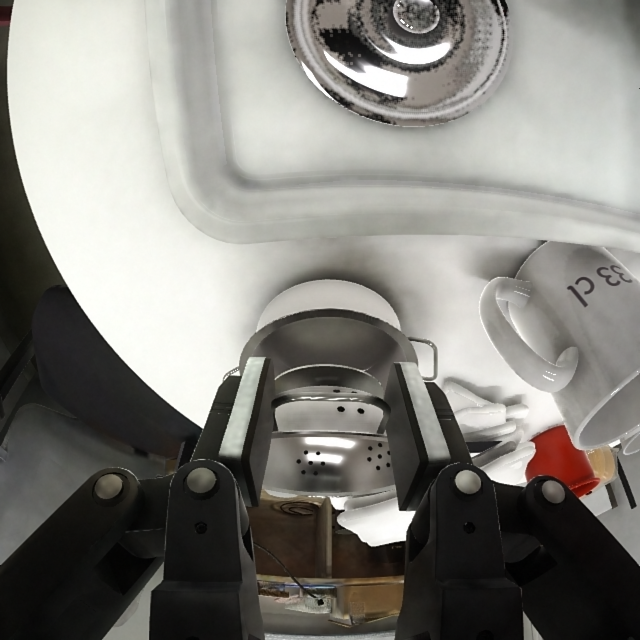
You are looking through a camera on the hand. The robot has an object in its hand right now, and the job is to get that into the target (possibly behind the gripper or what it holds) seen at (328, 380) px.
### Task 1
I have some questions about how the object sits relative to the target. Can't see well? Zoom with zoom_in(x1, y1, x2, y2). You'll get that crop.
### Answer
zoom_in(160, 190, 460, 490)
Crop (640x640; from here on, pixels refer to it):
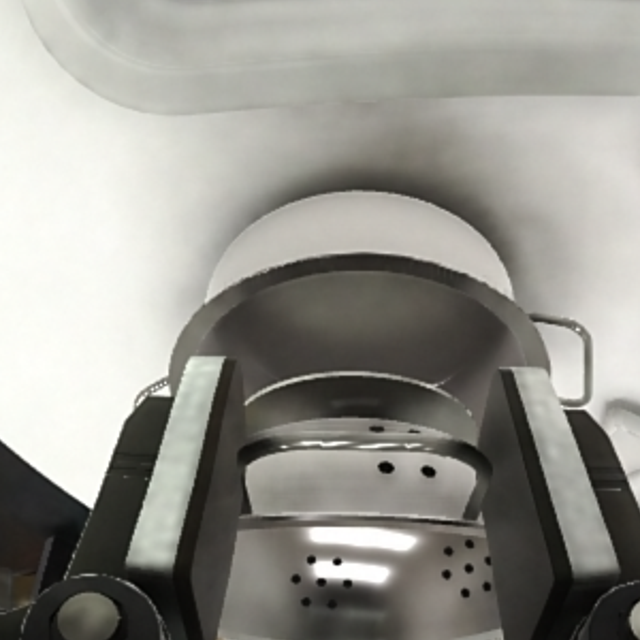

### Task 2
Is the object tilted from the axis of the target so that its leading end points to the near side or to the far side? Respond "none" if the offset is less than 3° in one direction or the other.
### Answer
near side

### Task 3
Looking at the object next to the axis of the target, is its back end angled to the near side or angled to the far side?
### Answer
far side

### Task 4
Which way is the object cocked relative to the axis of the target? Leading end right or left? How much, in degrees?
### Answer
0°

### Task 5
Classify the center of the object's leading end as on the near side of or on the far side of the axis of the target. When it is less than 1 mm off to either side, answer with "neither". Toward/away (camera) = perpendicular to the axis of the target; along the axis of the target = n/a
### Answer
near side

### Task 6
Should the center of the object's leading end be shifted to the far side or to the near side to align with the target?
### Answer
far side
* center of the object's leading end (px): (354, 439)
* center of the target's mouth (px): (359, 405)
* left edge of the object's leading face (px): (233, 436)
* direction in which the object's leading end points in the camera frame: [0.02, -0.74, 0.67]
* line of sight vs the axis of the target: 51°
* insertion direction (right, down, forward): [0.02, -0.65, 0.76]
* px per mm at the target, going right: 3.8
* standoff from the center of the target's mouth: 19 mm
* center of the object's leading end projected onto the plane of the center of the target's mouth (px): (355, 379)
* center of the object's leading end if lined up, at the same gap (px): (359, 464)
